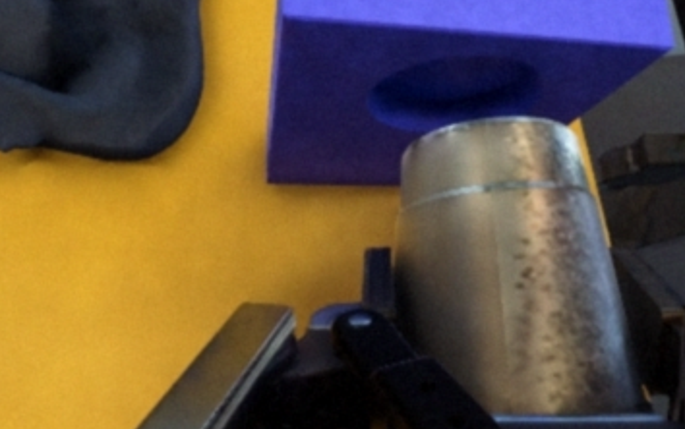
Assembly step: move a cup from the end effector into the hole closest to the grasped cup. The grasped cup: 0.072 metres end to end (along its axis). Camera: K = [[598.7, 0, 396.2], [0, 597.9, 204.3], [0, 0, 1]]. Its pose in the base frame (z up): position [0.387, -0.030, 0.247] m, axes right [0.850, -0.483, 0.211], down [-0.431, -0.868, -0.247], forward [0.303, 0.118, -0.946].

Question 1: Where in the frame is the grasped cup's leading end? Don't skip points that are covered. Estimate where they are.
[487, 147]
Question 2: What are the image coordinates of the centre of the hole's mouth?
[454, 99]
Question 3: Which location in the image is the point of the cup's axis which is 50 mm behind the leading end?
[504, 330]
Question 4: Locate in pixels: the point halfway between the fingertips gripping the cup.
[494, 271]
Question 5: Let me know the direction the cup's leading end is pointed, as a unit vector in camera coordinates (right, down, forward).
[-0.06, -0.97, 0.23]
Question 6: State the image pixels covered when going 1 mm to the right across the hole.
3.5
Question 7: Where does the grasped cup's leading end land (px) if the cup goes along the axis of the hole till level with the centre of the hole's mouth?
[482, 93]
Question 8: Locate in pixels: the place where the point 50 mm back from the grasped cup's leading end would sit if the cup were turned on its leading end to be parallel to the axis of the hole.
[503, 330]
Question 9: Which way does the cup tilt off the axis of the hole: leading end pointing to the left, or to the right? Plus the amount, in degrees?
0 degrees
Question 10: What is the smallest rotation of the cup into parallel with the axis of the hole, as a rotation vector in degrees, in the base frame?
[0, 0, -1]
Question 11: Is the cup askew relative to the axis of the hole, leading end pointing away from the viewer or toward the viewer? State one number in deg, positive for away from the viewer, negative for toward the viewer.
-1
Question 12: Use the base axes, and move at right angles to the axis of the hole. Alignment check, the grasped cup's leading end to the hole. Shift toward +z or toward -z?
-z
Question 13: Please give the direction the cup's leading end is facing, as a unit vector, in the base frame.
[0.44, 0.90, 0.01]
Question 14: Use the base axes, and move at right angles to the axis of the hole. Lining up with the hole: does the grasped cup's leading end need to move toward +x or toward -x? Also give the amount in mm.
-x, 5.9 mm
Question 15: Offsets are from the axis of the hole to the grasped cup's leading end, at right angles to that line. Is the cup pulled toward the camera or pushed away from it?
pulled
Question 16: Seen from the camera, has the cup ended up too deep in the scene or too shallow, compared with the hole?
Too shallow
